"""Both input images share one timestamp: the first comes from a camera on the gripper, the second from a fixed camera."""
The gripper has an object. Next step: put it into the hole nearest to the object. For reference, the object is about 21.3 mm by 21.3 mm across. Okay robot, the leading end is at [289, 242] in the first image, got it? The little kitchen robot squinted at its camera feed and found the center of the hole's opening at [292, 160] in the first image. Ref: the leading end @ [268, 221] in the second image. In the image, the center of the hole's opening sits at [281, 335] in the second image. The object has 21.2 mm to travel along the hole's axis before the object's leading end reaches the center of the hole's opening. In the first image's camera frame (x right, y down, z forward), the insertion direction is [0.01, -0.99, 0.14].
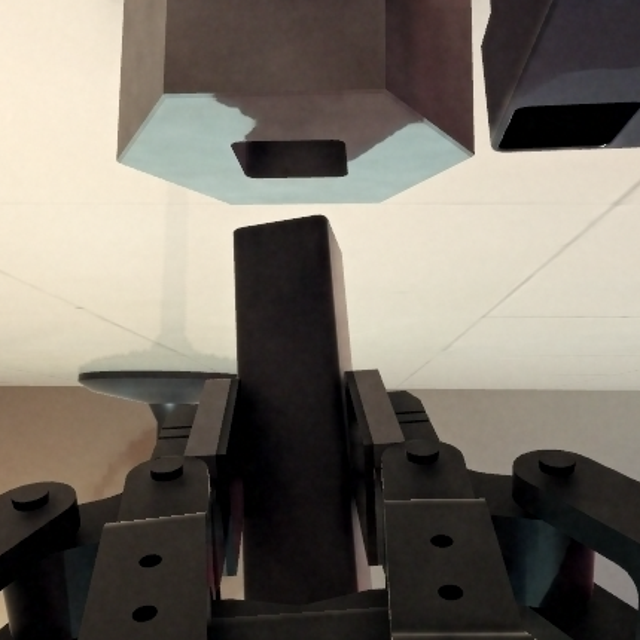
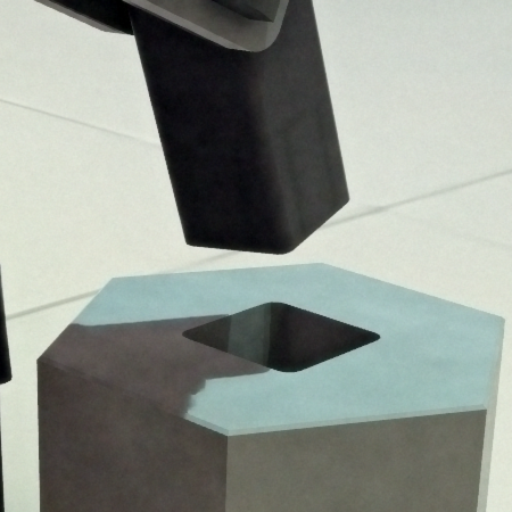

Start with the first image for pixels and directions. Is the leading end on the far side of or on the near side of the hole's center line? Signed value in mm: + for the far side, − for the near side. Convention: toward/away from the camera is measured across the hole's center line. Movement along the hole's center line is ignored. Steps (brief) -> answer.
The first image: leading end at [289, 242], hole at [292, 160]
The second image: leading end at [268, 221], hole at [281, 335]
Let g be the gap along the axis, d the offset away from the first image's camera, and s the offset to the right in the first image
s ≈ -0.4 mm
In the first image it looks 18.4 mm out along the axis: 0.94 g + 0.33 d = 18.4
In the second image it looks -3.0 mm across the axis (right is positive): 0.72 d - 0.69 s = -3.0
Solving: g = 21.2 mm, d = -4.6 mm
=> -4.6
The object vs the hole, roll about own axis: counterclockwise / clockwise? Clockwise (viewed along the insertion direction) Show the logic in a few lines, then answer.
Across its leading end, its midline runs from [244, 250] to [335, 235]
Matched to the hole, that would run from [242, 247] to [335, 238]
So it's rolled about 8° counterclockwise
=> Counterclockwise
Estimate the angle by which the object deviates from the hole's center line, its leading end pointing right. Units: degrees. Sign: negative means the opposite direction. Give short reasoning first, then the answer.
Leading end at [289, 242]
50 mm back along its center line: [302, 459]
If it were straight, that would be at [286, 465]
The difference has a component of 15.7 px right
At about 4.74 px/mm, that's 15.7 / 4.74 = 3.3 mm
Its tail end leans asin(3.3 / 50) = 4° that way, so its leading end points left
=> -4
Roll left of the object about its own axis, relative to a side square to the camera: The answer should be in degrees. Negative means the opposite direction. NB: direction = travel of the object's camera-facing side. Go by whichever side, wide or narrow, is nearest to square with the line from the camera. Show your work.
Across its leading end, its midline runs from [244, 250] to [335, 235]
Square to the camera, that would run from [242, 245] to [335, 240]
So it's rolled about 12° left
=> 12
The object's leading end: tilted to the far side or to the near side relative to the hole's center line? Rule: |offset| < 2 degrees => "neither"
Far side
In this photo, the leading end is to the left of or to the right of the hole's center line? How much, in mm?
Left, 0.4 mm
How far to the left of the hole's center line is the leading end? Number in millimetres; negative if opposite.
0.4
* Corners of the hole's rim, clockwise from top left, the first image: [228, 141], [345, 139], [348, 177], [246, 178]
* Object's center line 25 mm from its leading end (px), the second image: [236, 78]
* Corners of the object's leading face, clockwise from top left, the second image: [180, 246], [250, 190], [355, 197], [287, 256]
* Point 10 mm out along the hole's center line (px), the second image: [284, 280]
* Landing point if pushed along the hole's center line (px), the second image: [263, 341]
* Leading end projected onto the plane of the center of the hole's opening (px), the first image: [290, 153]
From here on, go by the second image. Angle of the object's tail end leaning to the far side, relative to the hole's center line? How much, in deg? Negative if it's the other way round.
-8
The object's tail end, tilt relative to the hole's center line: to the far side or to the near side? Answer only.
Near side
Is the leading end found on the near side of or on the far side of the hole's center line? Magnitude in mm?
Near side, 3.5 mm
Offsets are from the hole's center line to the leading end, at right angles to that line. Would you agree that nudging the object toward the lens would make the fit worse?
Yes
